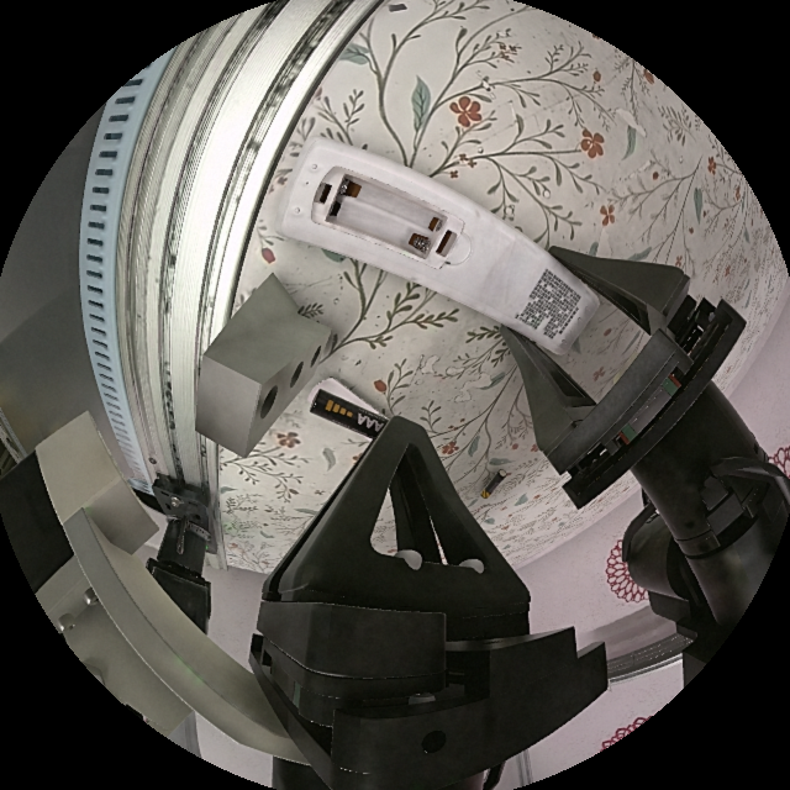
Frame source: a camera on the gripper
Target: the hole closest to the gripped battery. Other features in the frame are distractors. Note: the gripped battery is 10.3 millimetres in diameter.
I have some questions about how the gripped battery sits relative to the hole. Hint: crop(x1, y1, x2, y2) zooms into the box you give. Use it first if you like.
crop(250, 310, 400, 460)
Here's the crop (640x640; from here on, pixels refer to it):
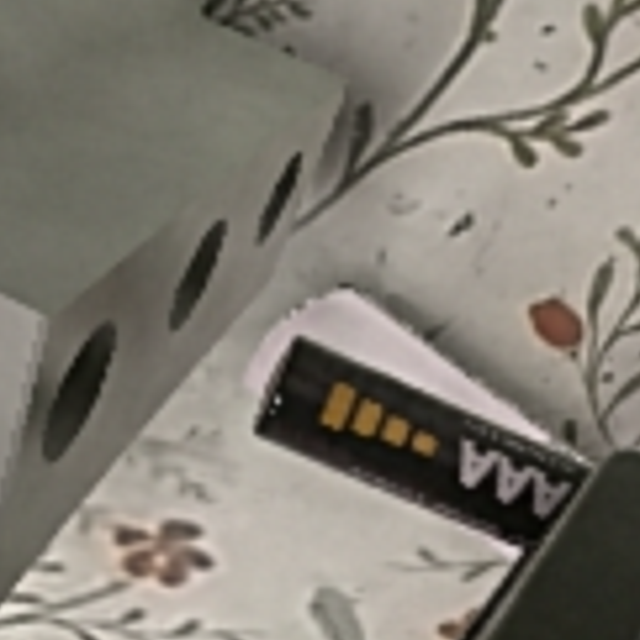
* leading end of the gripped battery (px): (270, 382)
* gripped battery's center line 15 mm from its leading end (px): (417, 447)
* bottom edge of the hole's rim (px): (171, 333)
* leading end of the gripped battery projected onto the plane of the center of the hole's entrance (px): (171, 336)

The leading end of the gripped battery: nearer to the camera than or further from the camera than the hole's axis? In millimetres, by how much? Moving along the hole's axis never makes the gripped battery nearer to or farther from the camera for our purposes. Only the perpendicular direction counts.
Hard to tell from this view: probably between 5.0 mm nearer and 5.0 mm further. A closer look or another angle would help.

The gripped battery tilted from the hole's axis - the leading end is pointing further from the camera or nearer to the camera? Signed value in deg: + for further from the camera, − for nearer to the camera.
-11

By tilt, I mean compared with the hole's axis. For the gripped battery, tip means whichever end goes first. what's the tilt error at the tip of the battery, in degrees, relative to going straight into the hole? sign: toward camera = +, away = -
+11°
